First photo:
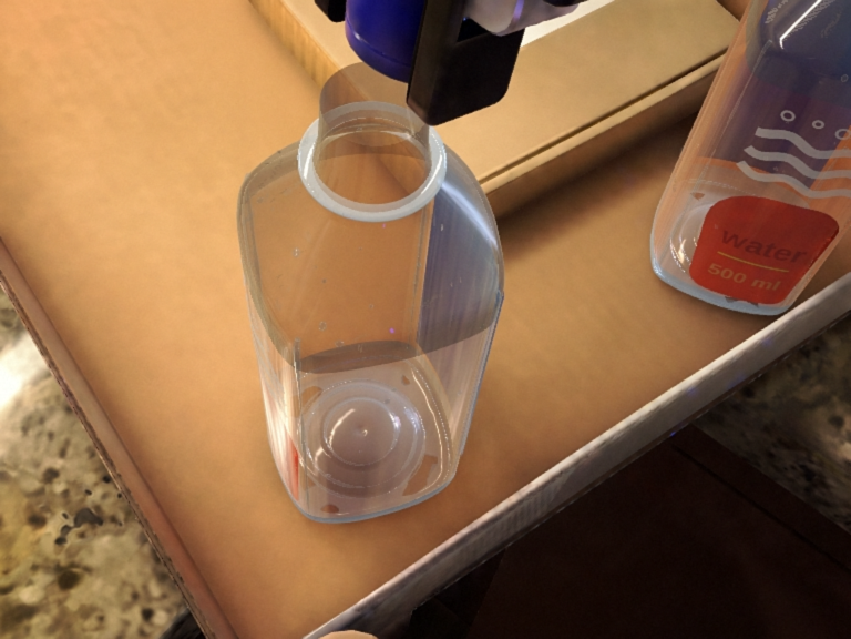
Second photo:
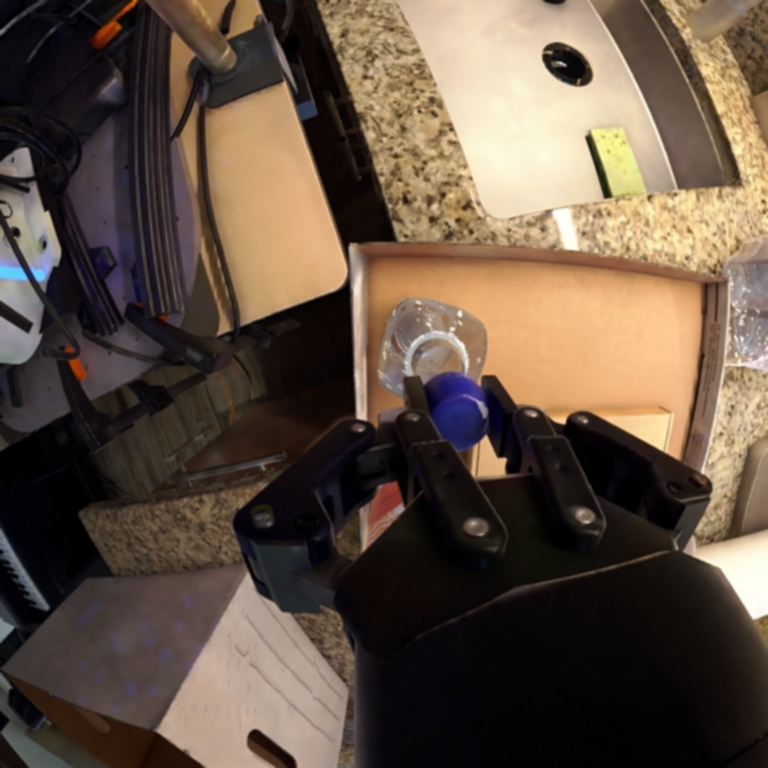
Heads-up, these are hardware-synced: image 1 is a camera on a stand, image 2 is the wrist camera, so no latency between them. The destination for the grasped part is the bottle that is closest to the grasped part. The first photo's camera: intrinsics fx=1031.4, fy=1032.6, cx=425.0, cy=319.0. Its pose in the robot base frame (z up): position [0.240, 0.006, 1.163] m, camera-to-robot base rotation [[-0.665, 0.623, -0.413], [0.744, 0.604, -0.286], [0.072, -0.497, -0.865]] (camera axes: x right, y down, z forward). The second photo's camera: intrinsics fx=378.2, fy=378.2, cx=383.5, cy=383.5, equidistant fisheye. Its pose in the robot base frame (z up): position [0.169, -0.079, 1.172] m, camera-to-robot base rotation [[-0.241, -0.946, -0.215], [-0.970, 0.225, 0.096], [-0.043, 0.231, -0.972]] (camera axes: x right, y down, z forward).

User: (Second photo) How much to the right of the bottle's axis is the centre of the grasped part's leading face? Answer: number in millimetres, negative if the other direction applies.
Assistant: 3.6

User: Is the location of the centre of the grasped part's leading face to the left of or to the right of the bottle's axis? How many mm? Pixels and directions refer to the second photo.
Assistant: 3.6 mm right

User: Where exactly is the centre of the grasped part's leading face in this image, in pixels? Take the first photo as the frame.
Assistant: (414, 43)

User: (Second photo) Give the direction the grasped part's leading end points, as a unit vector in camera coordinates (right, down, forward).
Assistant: [-0.04, -0.45, 0.89]

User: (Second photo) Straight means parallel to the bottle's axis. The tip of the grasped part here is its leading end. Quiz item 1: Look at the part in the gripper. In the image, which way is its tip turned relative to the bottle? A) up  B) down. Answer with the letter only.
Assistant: A

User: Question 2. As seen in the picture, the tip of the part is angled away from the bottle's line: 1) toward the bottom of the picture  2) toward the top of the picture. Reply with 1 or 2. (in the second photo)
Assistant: 2

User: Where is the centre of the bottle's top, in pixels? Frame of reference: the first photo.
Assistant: (375, 102)

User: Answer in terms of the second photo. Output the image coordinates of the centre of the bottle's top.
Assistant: (440, 371)

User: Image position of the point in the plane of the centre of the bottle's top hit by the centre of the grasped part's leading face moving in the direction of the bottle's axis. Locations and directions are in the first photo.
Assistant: (412, 69)

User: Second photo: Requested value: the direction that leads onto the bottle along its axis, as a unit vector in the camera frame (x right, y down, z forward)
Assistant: [0.04, -0.23, 0.97]

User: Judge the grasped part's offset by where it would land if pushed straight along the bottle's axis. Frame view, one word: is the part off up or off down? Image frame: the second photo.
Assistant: down

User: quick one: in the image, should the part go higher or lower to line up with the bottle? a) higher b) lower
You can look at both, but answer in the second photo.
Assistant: a

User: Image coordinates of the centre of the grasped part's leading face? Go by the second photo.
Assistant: (449, 399)

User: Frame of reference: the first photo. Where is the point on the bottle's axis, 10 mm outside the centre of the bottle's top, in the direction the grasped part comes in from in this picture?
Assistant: (376, 68)

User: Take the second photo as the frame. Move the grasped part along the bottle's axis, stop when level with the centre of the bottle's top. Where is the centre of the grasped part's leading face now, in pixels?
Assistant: (447, 395)

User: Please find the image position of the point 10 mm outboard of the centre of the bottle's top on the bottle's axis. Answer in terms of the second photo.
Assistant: (443, 375)

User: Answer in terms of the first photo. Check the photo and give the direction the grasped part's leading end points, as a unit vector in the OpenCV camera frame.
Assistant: [-0.22, 0.64, 0.73]

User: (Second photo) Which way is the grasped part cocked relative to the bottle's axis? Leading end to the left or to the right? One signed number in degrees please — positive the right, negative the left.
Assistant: -4

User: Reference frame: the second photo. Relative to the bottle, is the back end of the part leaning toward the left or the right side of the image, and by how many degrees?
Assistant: Toward the right side, 4 degrees

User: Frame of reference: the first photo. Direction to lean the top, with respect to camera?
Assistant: Toward the camera.

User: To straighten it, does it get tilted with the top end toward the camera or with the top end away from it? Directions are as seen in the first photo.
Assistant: Top toward
